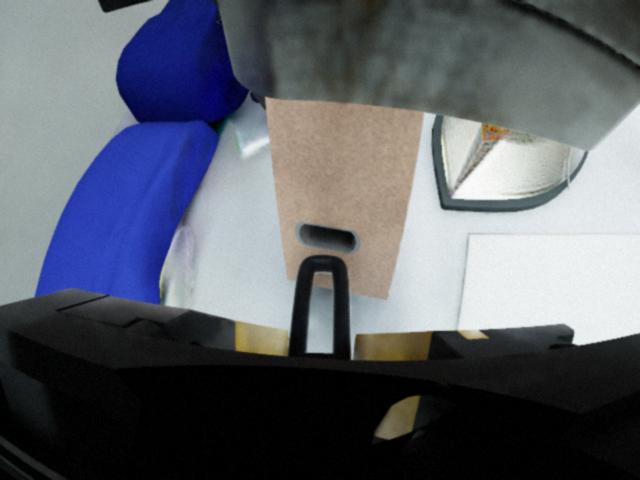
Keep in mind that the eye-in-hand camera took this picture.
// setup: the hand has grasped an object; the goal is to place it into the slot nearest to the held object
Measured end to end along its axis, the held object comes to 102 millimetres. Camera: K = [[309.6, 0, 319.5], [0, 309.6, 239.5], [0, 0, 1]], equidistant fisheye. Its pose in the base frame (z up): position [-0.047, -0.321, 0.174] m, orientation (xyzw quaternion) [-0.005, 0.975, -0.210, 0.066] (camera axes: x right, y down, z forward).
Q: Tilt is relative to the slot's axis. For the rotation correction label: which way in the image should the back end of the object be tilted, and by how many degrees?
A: Left, 15°

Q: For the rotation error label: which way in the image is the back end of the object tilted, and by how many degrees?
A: Right, 15°

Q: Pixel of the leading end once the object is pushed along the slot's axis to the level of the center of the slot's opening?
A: [326, 249]

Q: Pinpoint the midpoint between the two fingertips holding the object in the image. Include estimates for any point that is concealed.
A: [319, 349]

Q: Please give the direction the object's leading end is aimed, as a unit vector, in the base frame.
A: [0.02, -0.97, -0.24]

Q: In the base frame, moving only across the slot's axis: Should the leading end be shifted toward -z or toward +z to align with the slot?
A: +z

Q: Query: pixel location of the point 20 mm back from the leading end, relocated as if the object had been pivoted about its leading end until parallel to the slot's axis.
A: [308, 296]

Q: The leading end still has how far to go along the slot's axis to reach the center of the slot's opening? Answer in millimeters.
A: 4.2 mm

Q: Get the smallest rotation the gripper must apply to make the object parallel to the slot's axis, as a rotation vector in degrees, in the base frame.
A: [11, 3, -12]

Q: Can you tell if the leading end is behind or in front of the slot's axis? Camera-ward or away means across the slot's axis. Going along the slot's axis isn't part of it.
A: Behind

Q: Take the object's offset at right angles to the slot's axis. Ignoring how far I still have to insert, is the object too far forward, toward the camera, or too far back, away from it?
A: It's too far back.

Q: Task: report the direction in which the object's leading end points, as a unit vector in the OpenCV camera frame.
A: [0.04, -0.79, 0.61]

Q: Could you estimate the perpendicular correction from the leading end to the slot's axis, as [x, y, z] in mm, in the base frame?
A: [-0.8, -2.5, 5.8]

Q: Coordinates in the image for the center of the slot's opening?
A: [327, 238]

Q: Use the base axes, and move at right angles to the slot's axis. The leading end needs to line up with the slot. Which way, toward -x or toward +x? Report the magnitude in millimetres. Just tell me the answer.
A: -x, 0.8 mm

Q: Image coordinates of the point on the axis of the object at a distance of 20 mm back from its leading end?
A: [321, 303]

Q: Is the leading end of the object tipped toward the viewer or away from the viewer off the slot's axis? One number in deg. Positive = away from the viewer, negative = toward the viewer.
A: -6
